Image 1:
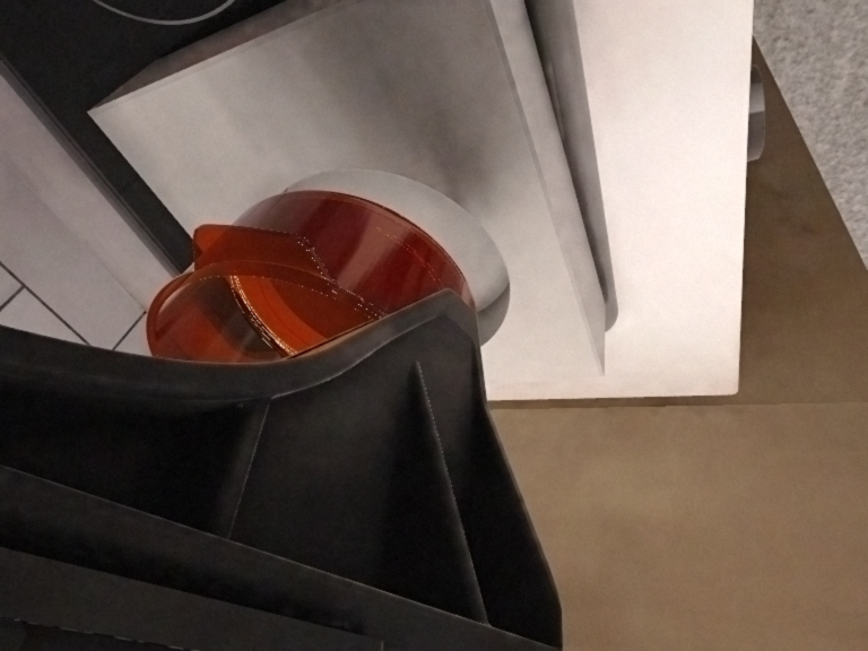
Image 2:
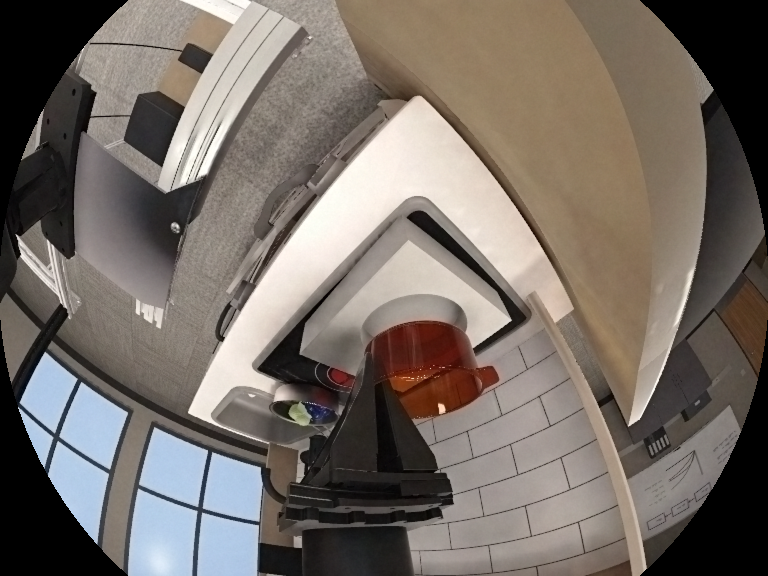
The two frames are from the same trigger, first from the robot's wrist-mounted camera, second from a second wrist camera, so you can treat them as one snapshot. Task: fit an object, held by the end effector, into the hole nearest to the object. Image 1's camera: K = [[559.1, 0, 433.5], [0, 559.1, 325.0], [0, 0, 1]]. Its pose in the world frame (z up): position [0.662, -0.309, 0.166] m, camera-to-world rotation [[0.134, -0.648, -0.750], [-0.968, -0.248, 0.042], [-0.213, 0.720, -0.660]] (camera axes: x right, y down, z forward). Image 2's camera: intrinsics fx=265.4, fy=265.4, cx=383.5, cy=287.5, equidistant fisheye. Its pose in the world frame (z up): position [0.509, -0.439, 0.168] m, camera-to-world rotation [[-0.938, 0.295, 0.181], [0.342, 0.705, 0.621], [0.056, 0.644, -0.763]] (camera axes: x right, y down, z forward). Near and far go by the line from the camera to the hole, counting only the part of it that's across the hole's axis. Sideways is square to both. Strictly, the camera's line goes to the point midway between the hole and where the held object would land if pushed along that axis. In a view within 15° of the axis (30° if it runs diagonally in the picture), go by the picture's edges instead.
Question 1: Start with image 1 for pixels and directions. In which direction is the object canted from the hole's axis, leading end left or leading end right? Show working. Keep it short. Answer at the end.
Leading end at (351, 300)
10 mm back along its center line: (340, 322)
If it were straight, that would be at (341, 324)
The difference has a component of 1.5 px left
At about 3.42 px/mm, that's 1.5 / 3.42 = 0.4 mm
Its back end leans asin(0.4 / 10) = 2° that way, so its leading end points right
So: right
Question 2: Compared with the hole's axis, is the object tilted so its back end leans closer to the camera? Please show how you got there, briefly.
Leading end at (351, 300)
10 mm back along its center line: (340, 322)
If it were straight, that would be at (341, 324)
The difference has a component of 0.6 px closer to the camera
At about 2.09 px/mm, that's 0.6 / 2.09 = 0.3 mm
Its back end leans asin(0.3 / 10) = 2° that way, so its leading end points farther from the camera
So: yes
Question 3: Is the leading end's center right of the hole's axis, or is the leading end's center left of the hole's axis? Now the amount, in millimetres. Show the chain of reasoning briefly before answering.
Leading end at (351, 300), hole at (382, 282)
Gap along the axis ≈ 12.4 mm
Pushed straight in, it lands at (363, 274)
Its miss has a component of 20.5 px left
Scale that way ≈ 3.12 px/mm
Offset = 20.5 / 3.12 = 6.6 mm
So: left, 6.6 mm
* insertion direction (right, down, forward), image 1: [0.21, -0.72, 0.66]
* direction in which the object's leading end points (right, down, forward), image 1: [0.24, -0.69, 0.69]
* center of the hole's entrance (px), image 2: (415, 334)
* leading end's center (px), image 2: (417, 352)
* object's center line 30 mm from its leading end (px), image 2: (422, 388)
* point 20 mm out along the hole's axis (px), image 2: (418, 355)
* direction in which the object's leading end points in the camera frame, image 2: [-0.03, -0.68, 0.73]
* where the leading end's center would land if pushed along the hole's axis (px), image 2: (415, 339)
